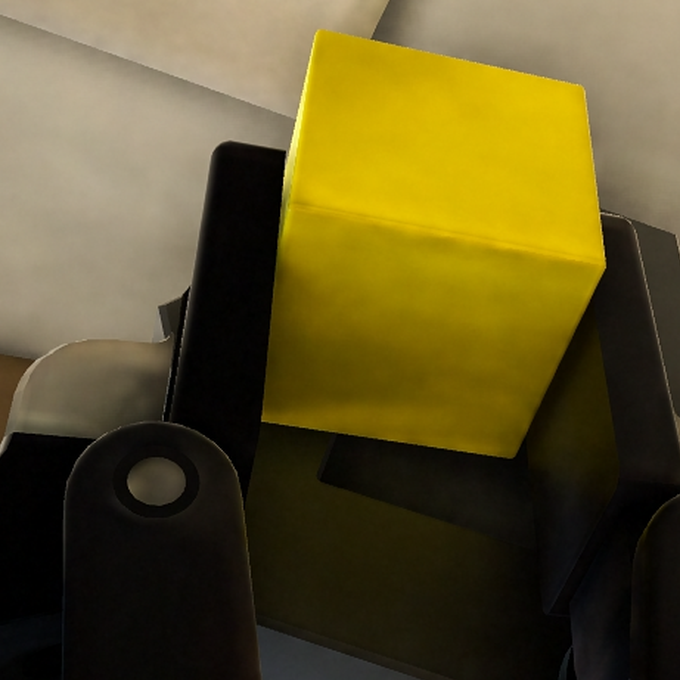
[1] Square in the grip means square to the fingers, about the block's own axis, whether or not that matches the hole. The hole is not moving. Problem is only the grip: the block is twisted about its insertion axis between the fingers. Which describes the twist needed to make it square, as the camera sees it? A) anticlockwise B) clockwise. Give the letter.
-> A
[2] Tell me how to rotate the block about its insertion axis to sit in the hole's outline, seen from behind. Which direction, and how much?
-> Clockwise, 12 degrees
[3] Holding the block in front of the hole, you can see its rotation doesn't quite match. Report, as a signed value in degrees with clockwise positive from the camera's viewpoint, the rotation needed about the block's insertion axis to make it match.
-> +12 degrees
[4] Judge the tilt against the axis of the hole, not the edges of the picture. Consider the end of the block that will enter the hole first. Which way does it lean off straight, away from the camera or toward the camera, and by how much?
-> Away from the camera, 2°
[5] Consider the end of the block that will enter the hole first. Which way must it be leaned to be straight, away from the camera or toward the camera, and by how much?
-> Toward the camera, 2°
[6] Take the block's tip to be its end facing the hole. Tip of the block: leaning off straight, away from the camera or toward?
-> Away
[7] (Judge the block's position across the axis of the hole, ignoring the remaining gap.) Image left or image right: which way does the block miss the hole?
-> Image left
